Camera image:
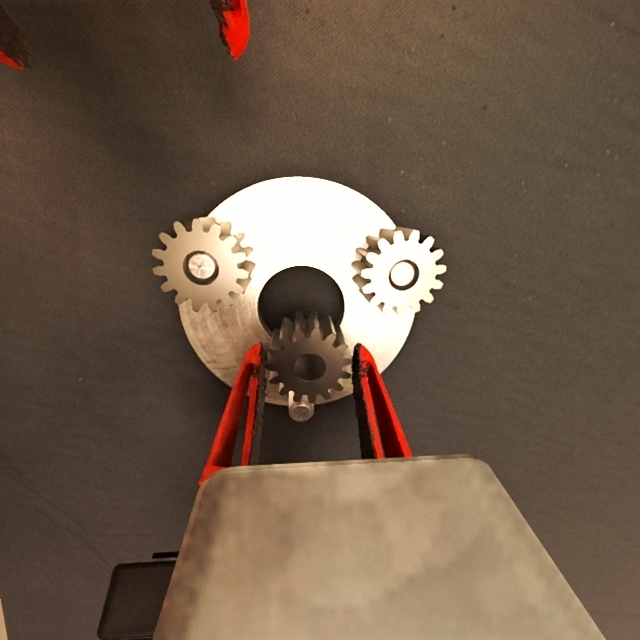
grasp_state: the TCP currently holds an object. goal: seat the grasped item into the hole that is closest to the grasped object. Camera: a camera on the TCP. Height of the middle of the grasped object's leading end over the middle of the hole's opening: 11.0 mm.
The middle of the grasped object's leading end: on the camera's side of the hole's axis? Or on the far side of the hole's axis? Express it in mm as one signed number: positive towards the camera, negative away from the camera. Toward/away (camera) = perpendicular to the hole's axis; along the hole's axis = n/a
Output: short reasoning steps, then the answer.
Leading end at x=308, y=344, hole at x=301, y=308
Gap along the axis ≈ 11.0 mm
Pushed straight in, it lands at x=307, y=336
Its miss has a component of 28.4 px away from the camera
Scale that way ≈ 1.57 px/mm
Offset = 28.4 / 1.57 = 18.1 mm
Answer: -18.1

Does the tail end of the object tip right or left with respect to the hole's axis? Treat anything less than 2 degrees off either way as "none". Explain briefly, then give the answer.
Leading end at x=308, y=344
20 mm back along its center line: x=309, y=362
If it were straight, that would be at x=310, y=362
The difference has a component of 0.8 px left
At about 1.99 px/mm, that's 0.8 / 1.99 = 0.4 mm
Its tail end leans asin(0.4 / 20) = 1° that way, so its leading end points right
Answer: none
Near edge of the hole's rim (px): x=296, y=265
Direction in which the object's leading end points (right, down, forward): [-0.07, -0.36, 0.93]
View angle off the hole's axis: 19 degrees
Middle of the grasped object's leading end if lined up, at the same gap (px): x=302, y=315
